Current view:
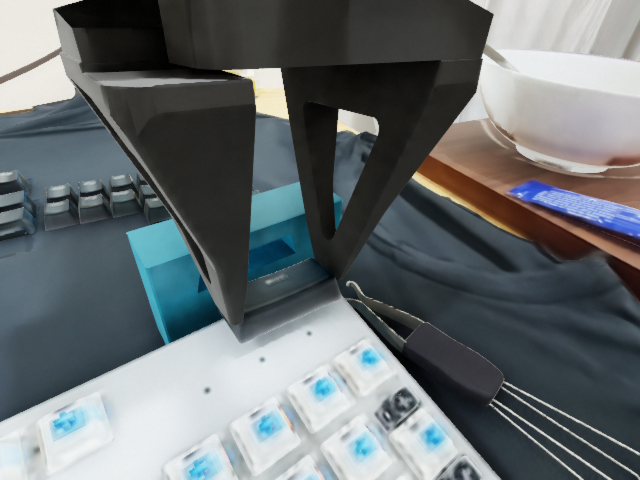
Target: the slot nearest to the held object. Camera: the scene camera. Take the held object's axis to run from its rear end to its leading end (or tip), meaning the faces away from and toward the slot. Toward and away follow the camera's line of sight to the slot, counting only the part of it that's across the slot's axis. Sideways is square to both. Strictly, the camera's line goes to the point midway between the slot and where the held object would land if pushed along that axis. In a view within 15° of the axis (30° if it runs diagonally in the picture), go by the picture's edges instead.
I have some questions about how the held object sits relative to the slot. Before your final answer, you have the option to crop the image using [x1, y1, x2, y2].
[170, 160, 370, 360]
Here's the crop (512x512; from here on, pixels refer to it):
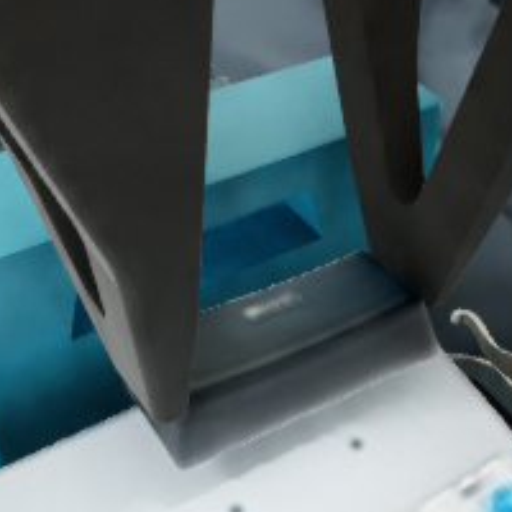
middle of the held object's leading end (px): x=257, y=305
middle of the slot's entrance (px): x=204, y=258
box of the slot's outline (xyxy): [70, 193, 319, 339]
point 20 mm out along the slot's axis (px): x=272, y=336
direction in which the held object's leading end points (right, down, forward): [-0.59, -0.49, 0.64]
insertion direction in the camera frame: [-0.60, -0.50, 0.63]
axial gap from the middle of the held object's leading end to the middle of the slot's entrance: 13.2 mm
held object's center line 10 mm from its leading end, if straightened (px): x=294, y=346
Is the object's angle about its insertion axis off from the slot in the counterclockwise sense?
No.
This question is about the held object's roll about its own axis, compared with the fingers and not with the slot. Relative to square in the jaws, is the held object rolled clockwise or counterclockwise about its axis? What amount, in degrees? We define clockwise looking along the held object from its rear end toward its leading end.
1.2° clockwise
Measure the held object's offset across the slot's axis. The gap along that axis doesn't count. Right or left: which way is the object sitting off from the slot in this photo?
right
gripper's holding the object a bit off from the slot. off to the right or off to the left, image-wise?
to the right
